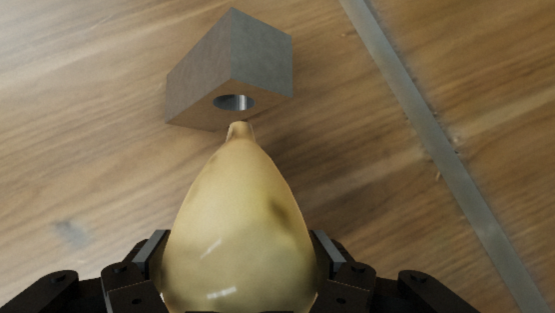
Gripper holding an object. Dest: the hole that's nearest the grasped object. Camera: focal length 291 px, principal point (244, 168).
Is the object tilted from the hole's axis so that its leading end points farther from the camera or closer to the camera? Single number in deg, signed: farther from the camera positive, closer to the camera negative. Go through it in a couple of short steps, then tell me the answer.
If it were straight, the object would be seen about 73° from end-on
It's seen about 63° from end-on
Its back end leans 73 - 63 = 10° closer to the camera, so its leading end points farther from the camera
Answer: 10
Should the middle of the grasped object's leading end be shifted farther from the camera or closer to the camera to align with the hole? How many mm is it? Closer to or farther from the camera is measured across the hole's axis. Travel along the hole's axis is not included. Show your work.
Leading end at (240, 124), hole at (233, 103)
Gap along the axis ≈ 12.2 mm
Pushed straight in, it lands at (241, 103)
Its miss has a component of 0.1 px closer to the camera
Scale that way ≈ 0.69 px/mm
Offset = 0.1 / 0.69 = 0.1 mm
Answer: farther, 0.1 mm
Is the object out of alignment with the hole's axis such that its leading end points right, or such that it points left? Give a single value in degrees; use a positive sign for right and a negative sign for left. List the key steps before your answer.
Leading end at (240, 124)
50 mm back along its center line: (239, 218)
If it were straight, that would be at (240, 219)
The difference has a component of 0.4 px left
At about 2.01 px/mm, that's 0.4 / 2.01 = 0.2 mm
Its back end leans asin(0.2 / 50) = 0° that way
Answer: 0
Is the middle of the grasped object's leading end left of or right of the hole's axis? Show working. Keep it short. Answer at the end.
Leading end at (240, 124), hole at (233, 103)
Gap along the axis ≈ 12.2 mm
Pushed straight in, it lands at (241, 103)
Its miss has a component of 7.1 px right
Scale that way ≈ 1.84 px/mm
Offset = 7.1 / 1.84 = 3.9 mm
Answer: right
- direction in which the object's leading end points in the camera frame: [0.00, -0.95, 0.31]
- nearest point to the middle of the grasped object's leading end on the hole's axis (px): (233, 124)
